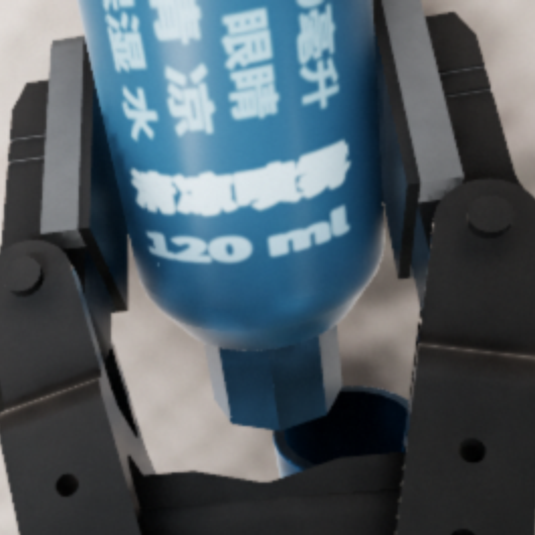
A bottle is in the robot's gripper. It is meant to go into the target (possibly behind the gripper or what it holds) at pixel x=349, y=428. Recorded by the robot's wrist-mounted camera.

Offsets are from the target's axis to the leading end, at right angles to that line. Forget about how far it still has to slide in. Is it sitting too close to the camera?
Yes
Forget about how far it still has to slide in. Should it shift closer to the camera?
No
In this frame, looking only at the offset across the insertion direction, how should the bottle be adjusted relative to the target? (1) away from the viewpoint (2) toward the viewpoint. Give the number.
1
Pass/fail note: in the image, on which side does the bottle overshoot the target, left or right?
Left
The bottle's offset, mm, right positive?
-12.2 mm
